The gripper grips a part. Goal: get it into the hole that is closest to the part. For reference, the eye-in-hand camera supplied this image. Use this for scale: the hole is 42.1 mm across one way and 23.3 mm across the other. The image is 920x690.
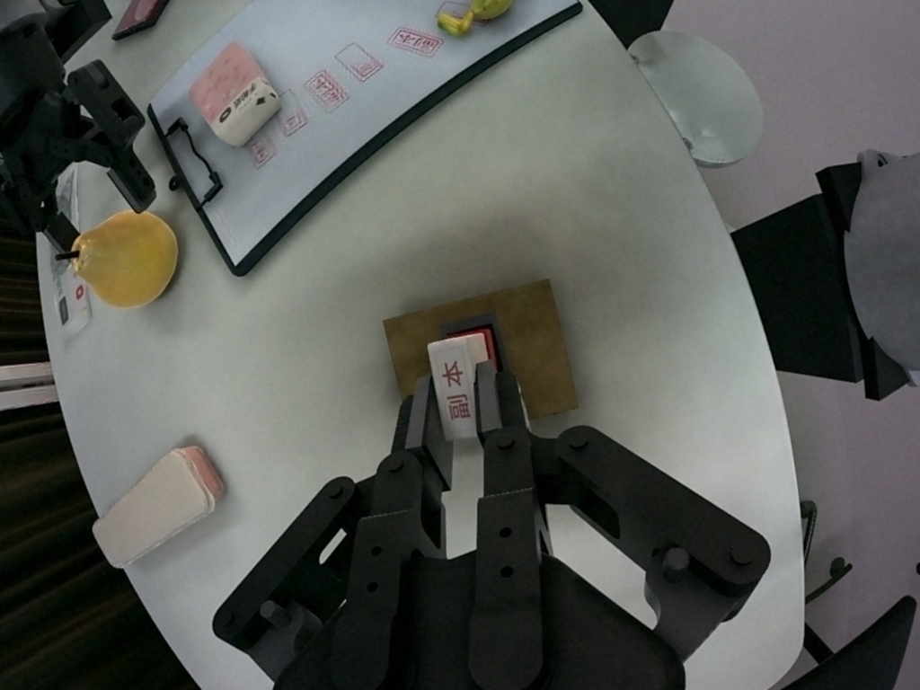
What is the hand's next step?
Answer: Tilt the part's rear end 2° to the right, pivoting on its leading end. Roll it 3° anticlockwise, as seen from its rear end. Then guide it straight in.

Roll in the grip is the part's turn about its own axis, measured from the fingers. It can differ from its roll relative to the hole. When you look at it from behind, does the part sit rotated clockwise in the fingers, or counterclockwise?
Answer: clockwise

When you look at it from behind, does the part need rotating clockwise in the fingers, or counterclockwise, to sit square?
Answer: counterclockwise
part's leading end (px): (478, 370)
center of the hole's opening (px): (479, 370)
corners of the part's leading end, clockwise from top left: (452, 335), (490, 329), (503, 405), (466, 411)
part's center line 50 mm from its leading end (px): (462, 384)

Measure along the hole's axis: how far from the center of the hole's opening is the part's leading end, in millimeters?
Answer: Unclear when looking along the axis: probably 0 to 16 mm. A side view would settle it.
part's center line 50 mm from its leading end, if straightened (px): (467, 384)
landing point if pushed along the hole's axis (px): (479, 369)
